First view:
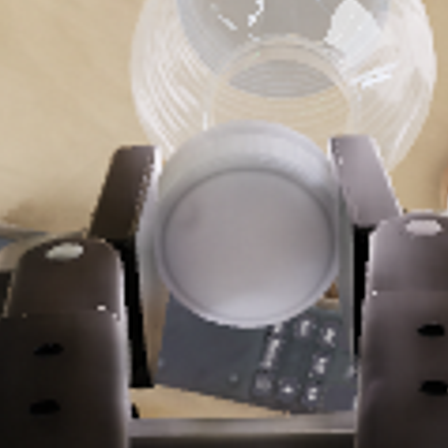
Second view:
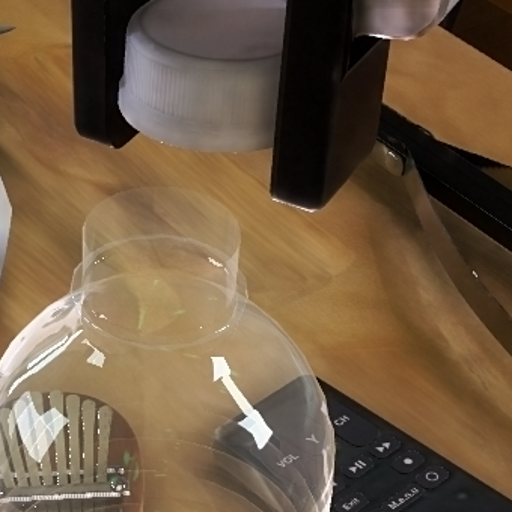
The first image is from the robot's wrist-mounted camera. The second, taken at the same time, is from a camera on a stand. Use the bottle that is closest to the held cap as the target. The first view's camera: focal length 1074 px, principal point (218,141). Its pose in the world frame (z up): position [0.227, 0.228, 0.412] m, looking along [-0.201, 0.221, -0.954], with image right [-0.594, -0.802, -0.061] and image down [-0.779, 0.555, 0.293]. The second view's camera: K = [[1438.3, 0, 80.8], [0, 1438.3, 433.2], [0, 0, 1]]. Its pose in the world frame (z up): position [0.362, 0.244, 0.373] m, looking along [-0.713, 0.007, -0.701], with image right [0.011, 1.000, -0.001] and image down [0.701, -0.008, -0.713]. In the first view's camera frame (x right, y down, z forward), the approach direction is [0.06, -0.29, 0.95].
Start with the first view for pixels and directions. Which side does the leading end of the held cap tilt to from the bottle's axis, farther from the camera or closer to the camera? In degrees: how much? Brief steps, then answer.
If it were straight, the held cap would be seen about 21° from end-on
It's seen about 25° from end-on
Its back end leans 25 - 21 = 4° farther from the camera, so its leading end points closer to the camera
Final answer: closer, 4°

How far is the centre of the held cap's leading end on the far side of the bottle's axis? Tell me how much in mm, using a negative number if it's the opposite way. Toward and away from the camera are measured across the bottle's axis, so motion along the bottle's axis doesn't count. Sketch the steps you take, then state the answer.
The first view: leading end at (248,208), bottle at (280,113)
The second view: leading end at (218,104), bottle at (159,283)
Let g be the gap along the axis, d the offset away from the first view's camera, and s the offset to the right in the first view
s ≈ -4.2 mm
In the first view it looks 14.2 mm out along the axis: 0.27 g + 0.96 d + 0.04 s = 14.2
In the second view it looks 25.4 mm out along the axis: 0.78 g + 0.51 d + 0.35 s = 25.4
Solving: g = 30.2 mm, d = 6.5 mm
Final answer: 6.5

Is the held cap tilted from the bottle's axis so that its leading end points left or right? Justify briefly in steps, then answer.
Leading end at (248,208)
10 mm back along its center line: (248,238)
If it were straight, that would be at (245,234)
The difference has a component of 3.3 px right
At about 7.23 px/mm, that's 3.3 / 7.23 = 0.5 mm
Its back end leans asin(0.5 / 10) = 3° that way, so its leading end points left
Final answer: left
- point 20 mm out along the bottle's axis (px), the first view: (280,148)
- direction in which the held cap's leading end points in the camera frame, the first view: [0.02, -0.36, 0.93]
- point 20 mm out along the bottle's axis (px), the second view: (164,174)
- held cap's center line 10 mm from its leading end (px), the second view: (223,37)
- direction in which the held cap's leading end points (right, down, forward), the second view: [0.00, 0.77, 0.64]
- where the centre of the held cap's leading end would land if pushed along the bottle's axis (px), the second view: (206,273)
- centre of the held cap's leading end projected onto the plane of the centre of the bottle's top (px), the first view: (254,148)
